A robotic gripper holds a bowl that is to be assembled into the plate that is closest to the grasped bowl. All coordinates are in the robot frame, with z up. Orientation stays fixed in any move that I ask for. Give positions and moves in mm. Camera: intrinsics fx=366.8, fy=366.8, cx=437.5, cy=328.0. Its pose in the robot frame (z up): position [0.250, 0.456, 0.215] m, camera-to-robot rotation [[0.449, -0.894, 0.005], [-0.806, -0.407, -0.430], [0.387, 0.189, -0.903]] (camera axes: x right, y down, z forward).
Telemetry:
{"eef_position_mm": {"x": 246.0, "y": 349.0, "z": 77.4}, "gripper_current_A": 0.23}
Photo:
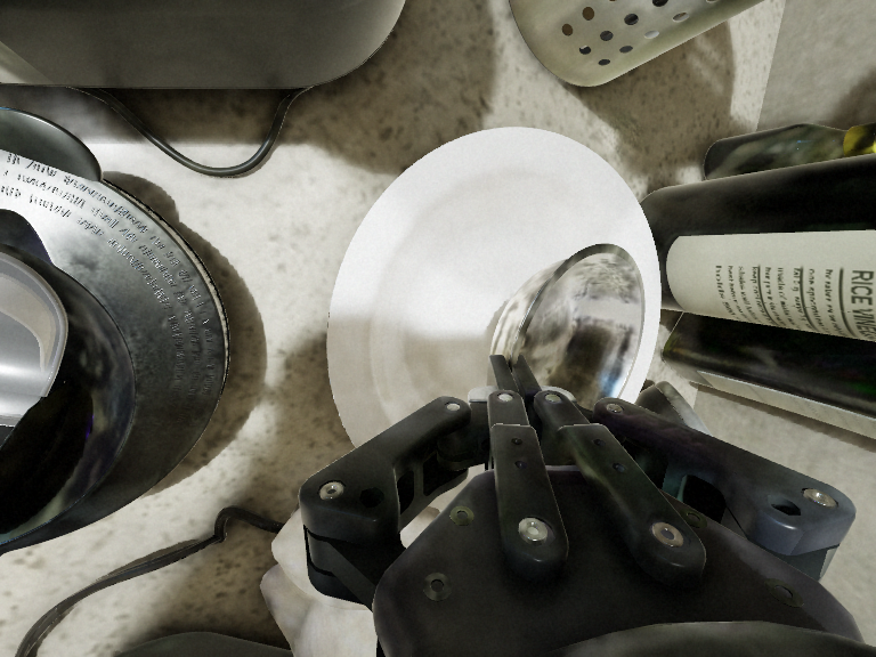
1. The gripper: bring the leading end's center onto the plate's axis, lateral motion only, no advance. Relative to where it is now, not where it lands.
{"x": -0.5, "y": 0.7, "z": 0.0}
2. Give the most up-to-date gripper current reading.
0.23 A
